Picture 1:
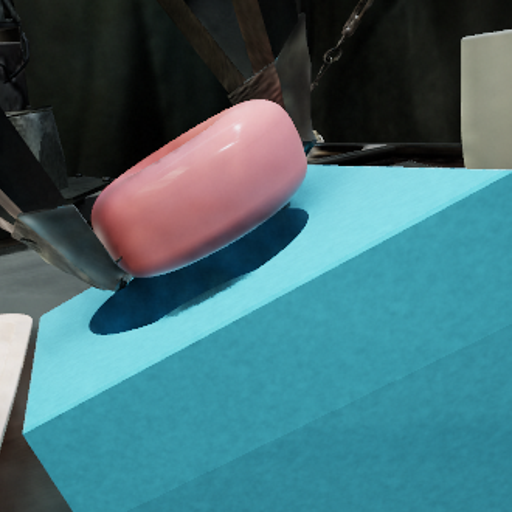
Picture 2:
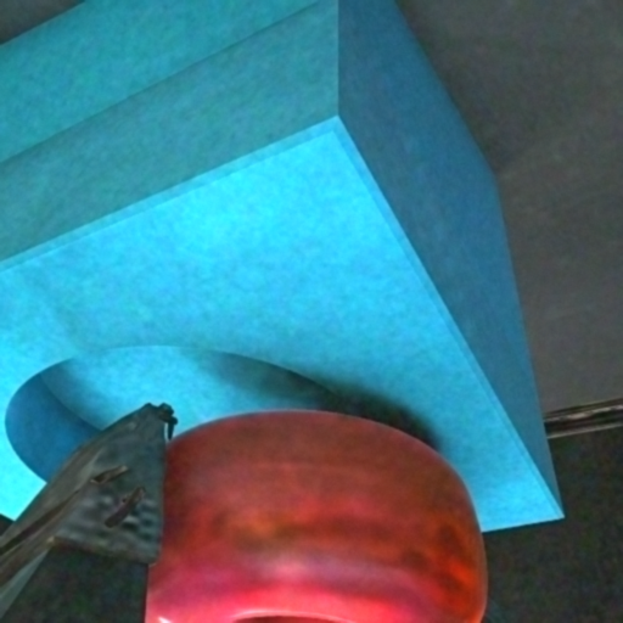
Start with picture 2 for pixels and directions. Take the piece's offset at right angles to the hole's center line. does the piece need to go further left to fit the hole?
yes
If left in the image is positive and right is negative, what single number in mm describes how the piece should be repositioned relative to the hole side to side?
+18.9 mm
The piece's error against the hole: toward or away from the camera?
Away
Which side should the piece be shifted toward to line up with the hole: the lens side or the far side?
the lens side
